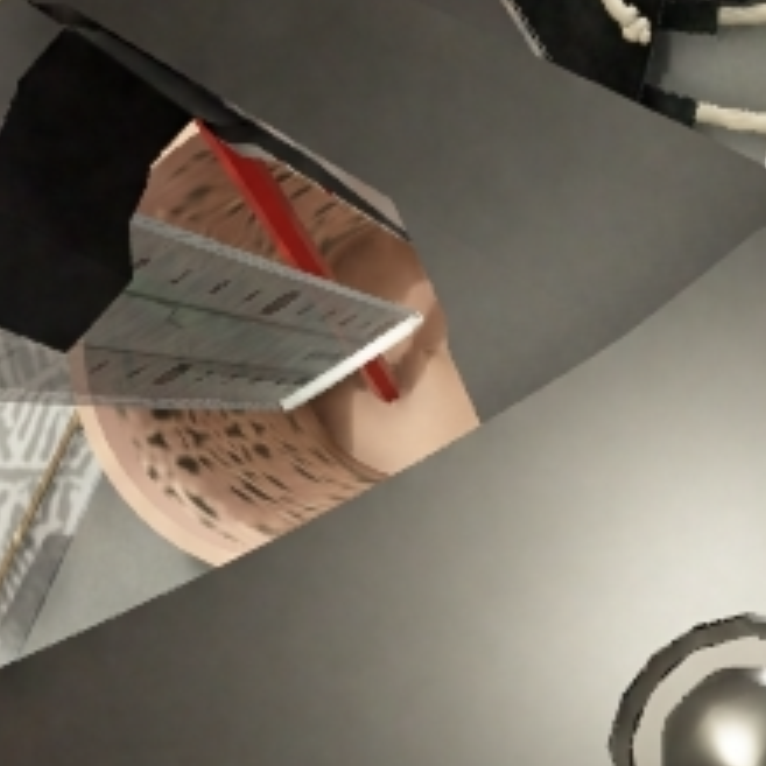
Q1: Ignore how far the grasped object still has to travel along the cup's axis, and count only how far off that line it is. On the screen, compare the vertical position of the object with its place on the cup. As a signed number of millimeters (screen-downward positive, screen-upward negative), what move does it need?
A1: -5 mm
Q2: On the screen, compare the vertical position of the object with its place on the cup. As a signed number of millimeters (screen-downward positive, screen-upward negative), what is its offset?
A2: +5 mm
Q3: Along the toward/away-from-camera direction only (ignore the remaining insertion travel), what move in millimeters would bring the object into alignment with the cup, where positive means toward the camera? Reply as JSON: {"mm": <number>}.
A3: {"mm": -13}
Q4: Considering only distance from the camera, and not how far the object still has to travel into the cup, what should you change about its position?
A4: Move it farther from the camera
